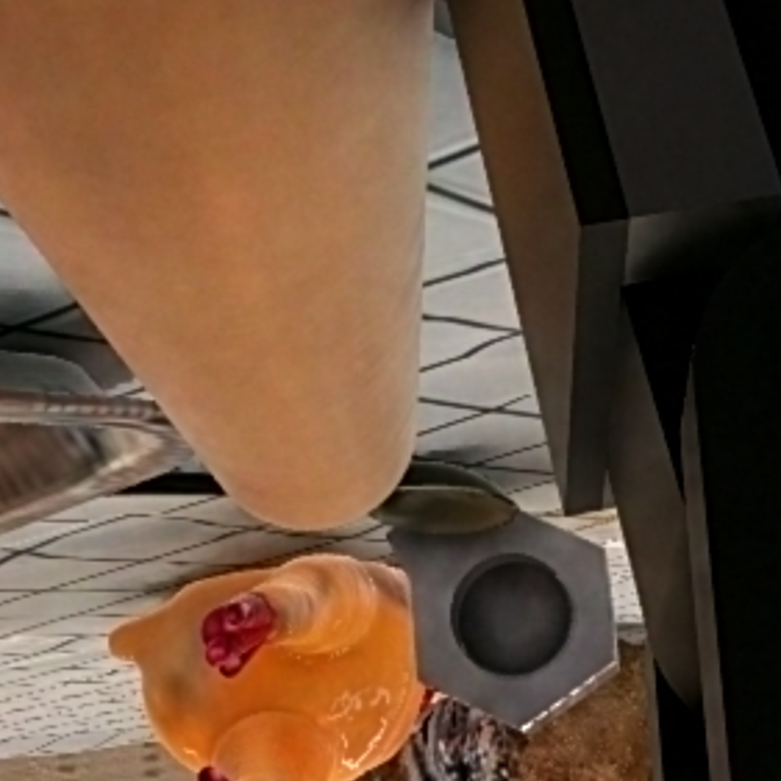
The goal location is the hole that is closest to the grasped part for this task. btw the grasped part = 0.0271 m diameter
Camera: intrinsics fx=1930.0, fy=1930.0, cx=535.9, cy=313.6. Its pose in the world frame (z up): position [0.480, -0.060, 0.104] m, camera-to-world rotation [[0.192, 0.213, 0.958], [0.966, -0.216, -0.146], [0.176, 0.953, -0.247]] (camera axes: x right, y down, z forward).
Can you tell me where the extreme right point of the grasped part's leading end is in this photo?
(416, 426)
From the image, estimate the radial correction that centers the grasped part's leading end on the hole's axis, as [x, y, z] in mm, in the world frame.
[0.7, 5.8, 4.0]
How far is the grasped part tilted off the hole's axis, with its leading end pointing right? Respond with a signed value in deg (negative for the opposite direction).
-8
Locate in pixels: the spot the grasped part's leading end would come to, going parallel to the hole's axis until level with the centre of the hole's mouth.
(485, 602)
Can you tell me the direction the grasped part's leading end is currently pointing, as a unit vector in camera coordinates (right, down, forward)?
[-0.07, 0.21, 0.98]
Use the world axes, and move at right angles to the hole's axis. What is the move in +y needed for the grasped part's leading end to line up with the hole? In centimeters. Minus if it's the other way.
+0.58
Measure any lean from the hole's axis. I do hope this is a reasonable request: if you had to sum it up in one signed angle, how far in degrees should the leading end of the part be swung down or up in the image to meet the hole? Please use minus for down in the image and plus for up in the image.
-2°
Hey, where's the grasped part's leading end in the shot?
(310, 425)
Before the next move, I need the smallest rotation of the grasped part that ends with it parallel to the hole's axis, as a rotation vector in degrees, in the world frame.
[0, -3, 7]
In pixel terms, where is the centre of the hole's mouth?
(511, 614)
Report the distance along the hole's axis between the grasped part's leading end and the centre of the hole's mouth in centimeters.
Unclear when looking along the axis: about 20.40 to 25.30 cm. A side view would help.
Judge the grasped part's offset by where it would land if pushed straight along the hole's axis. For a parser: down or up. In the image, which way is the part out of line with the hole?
up
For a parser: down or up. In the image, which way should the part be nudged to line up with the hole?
down
